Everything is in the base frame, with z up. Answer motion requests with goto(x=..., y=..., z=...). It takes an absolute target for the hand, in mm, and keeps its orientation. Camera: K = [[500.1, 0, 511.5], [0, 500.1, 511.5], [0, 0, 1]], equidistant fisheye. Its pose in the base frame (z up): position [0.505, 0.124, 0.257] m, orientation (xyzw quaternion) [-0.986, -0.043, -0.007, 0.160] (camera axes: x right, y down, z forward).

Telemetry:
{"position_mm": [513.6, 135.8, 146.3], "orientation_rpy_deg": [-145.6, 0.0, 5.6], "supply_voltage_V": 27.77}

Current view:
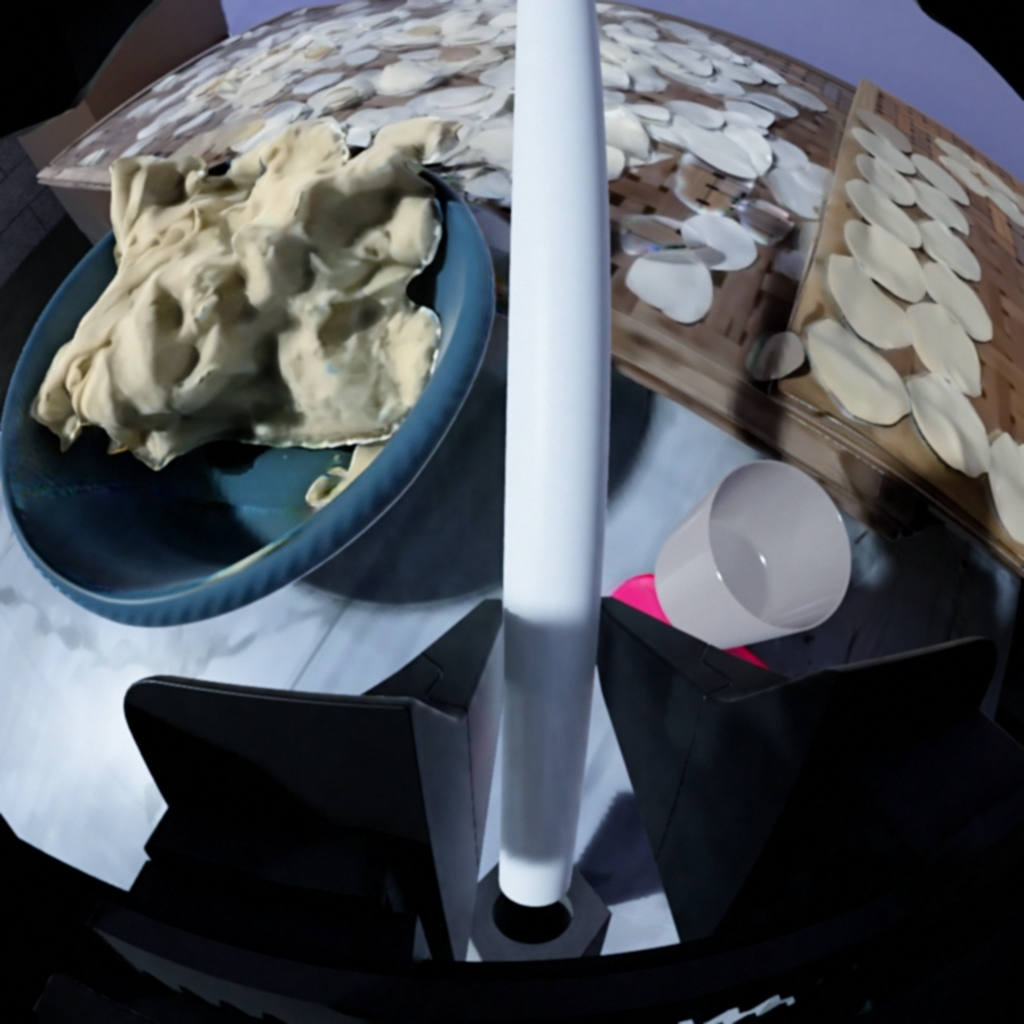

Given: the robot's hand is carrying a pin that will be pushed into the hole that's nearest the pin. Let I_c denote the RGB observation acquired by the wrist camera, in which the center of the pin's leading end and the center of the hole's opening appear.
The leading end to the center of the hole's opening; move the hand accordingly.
goto(x=513.9, y=125.1, z=146.6)
